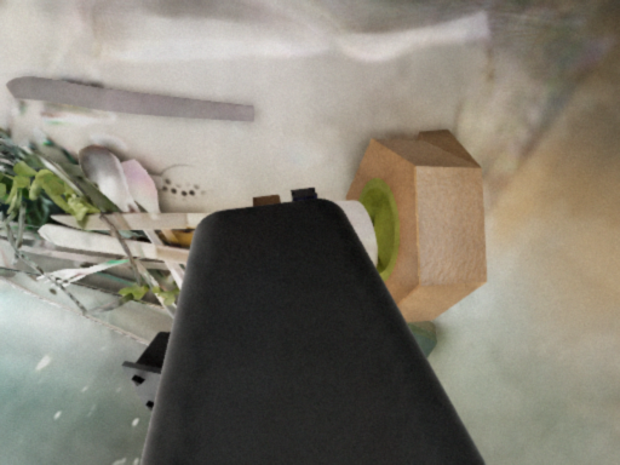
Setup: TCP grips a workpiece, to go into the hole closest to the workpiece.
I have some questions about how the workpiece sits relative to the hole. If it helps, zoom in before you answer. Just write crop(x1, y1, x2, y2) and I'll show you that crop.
crop(270, 150, 480, 360)
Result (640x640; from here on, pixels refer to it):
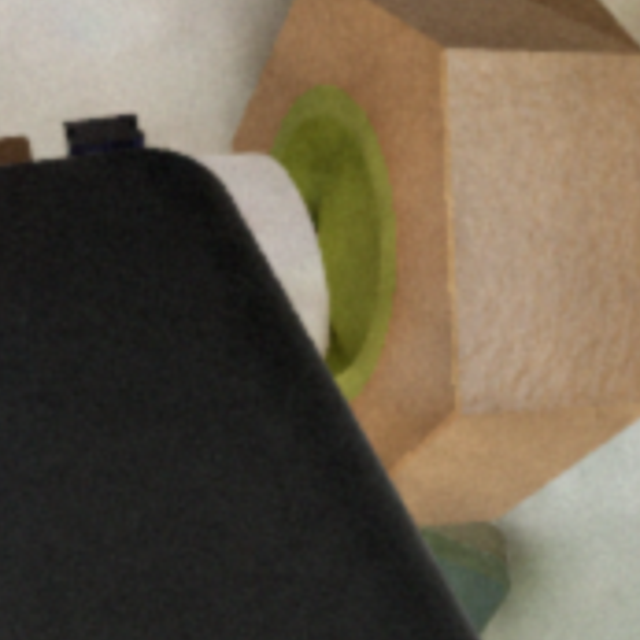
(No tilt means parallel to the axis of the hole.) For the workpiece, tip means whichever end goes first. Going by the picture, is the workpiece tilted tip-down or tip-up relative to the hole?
tip-up
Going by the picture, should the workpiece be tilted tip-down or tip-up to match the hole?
tip-down
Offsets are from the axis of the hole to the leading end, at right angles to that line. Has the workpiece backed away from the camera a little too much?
No
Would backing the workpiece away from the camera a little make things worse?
No
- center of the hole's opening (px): (317, 246)
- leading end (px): (280, 268)
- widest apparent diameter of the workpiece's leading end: 236 px
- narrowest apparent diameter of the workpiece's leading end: 81 px
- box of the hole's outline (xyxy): [268, 113, 380, 378]
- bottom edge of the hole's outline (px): (320, 378)
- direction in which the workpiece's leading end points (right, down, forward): [0.96, -0.19, 0.21]
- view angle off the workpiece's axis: 70°
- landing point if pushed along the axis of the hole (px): (325, 267)
